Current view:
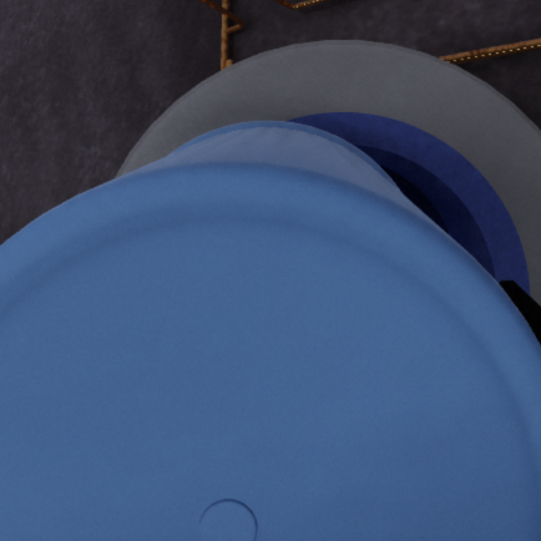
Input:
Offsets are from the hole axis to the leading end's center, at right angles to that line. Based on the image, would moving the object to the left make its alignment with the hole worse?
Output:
Yes
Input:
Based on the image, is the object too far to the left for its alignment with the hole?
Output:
Yes
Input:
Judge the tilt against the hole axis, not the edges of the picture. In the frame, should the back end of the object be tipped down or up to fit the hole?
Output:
up
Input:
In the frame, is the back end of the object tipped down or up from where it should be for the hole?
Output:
down
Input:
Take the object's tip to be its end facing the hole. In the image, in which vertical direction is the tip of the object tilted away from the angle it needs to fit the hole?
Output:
Up
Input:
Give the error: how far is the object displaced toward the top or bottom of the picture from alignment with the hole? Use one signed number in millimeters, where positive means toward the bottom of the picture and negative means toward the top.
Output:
-5.7 mm
